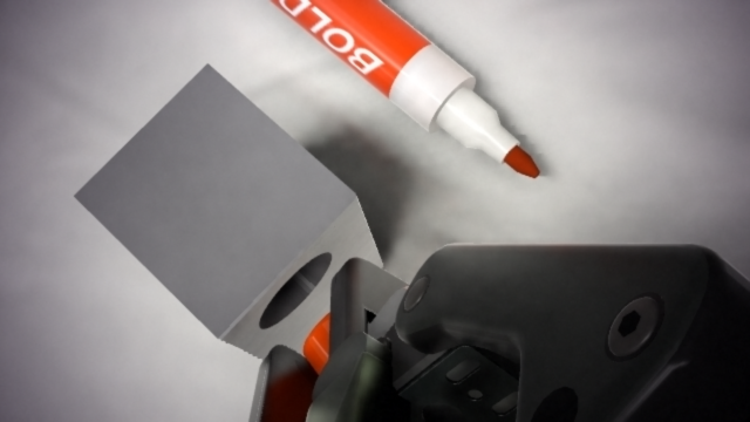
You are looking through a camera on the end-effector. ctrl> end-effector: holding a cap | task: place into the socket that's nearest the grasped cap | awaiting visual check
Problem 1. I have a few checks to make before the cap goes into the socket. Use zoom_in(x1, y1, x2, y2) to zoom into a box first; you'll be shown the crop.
zoom_in(210, 200, 390, 380)
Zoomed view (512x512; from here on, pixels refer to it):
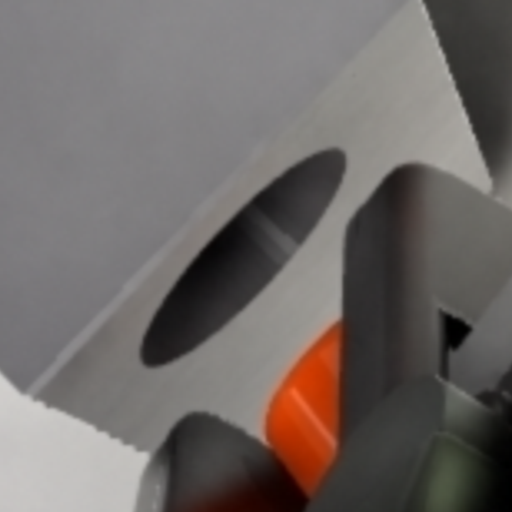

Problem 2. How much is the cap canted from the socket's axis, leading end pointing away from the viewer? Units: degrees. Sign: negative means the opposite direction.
+8

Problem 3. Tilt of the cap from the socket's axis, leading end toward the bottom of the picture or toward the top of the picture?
Up

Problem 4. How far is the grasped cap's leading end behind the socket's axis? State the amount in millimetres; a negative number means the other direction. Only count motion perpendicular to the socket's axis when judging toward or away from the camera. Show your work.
Leading end at (356, 358), socket at (245, 258)
Gap along the axis ≈ 11.3 mm
Pushed straight in, it lands at (240, 248)
Its miss has a component of 10.6 px toward the viewer
Scale that way ≈ 3.58 px/mm
Offset = 10.6 / 3.58 = 3.0 mm
So: -3.0

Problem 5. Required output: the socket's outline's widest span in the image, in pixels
292 px

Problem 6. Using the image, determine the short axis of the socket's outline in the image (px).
72 px

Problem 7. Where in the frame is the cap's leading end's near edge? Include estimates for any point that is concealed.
(326, 328)

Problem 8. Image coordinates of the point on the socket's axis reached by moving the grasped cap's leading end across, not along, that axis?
(359, 366)

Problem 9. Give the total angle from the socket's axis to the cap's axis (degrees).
10°
